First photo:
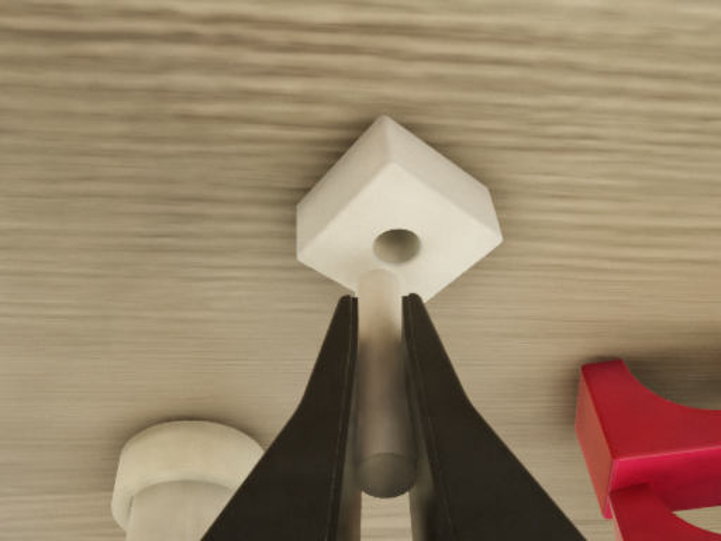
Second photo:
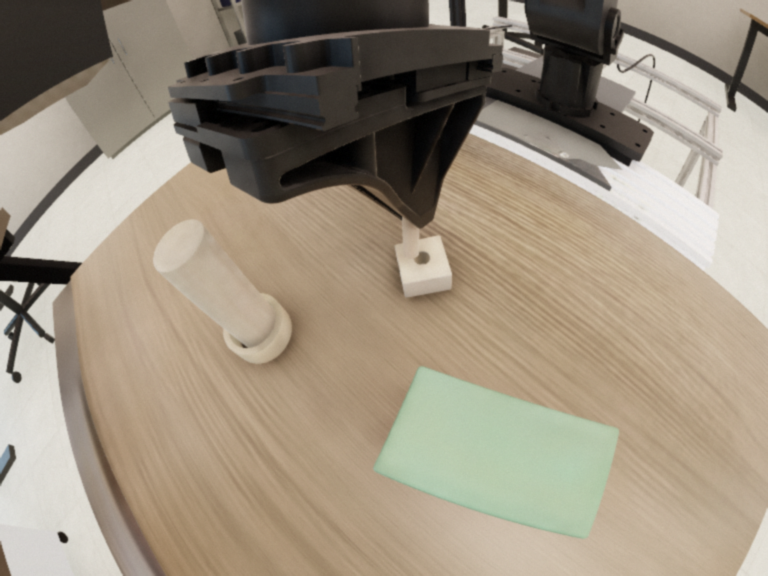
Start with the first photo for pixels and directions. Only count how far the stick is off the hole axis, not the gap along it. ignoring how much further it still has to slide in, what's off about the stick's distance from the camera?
it's too far
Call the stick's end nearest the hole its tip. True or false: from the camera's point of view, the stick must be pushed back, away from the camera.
False
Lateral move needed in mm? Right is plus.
4 mm
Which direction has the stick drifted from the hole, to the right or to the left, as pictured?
It has drifted to the left.
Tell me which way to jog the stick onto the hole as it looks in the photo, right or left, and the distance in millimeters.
Right, 4 millimeters
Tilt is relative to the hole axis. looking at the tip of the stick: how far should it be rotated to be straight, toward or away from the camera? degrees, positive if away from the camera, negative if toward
-12°
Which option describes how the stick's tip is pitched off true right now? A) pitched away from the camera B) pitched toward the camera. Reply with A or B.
A
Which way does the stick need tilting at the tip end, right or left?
Left
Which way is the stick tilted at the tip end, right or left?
Right
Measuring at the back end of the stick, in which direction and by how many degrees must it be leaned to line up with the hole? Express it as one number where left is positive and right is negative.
-2°
